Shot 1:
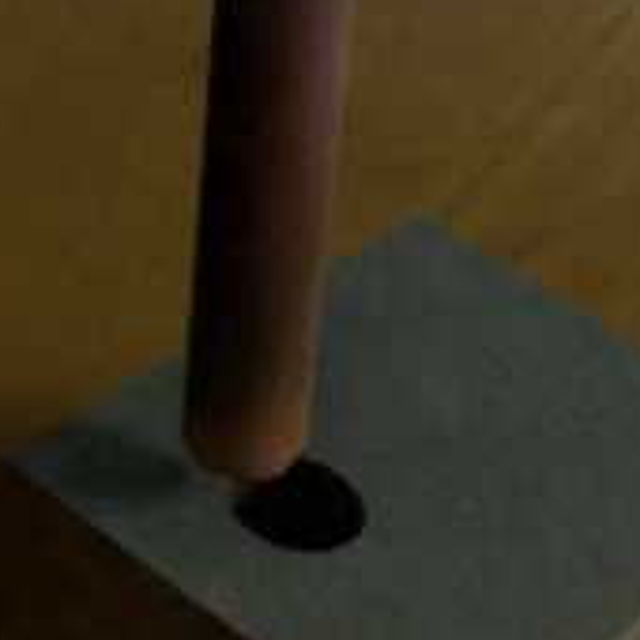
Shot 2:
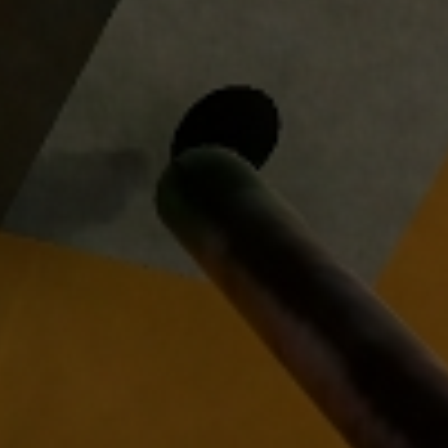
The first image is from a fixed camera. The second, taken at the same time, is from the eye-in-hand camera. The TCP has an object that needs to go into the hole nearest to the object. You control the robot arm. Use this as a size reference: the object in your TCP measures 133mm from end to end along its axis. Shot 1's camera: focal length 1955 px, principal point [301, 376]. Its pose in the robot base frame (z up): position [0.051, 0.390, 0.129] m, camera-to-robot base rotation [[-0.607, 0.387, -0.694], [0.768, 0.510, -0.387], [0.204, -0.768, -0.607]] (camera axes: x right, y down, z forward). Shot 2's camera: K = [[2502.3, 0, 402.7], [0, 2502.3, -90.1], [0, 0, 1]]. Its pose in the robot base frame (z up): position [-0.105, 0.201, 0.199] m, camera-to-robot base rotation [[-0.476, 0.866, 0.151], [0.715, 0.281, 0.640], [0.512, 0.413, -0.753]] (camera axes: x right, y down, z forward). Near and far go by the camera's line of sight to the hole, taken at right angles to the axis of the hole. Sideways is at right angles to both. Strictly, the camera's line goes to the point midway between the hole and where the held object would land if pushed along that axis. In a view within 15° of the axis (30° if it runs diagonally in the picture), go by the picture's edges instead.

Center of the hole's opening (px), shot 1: [294, 501]
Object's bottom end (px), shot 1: [239, 459]
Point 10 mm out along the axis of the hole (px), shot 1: [322, 400]
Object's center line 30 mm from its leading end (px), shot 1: [275, 65]
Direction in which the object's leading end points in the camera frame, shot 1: [-0.09, 0.89, 0.44]
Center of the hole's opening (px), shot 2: [226, 138]
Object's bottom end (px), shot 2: [197, 185]
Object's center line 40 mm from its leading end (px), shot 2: [372, 380]
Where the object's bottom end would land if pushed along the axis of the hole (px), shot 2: [177, 163]
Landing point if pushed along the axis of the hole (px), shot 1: [230, 497]
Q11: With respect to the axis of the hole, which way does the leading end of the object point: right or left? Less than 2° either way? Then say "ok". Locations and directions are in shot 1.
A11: Right
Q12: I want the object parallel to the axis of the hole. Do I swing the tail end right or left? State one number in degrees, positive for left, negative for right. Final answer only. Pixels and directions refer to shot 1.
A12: -8
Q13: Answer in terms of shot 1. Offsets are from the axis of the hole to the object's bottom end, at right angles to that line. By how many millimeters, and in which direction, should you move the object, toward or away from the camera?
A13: 1 mm away from the camera
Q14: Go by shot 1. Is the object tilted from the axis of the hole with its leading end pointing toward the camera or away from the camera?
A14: Toward
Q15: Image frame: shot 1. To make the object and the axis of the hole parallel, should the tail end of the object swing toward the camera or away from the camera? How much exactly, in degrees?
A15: Toward, 11°
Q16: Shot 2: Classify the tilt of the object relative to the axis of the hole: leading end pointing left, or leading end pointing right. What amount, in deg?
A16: 0°
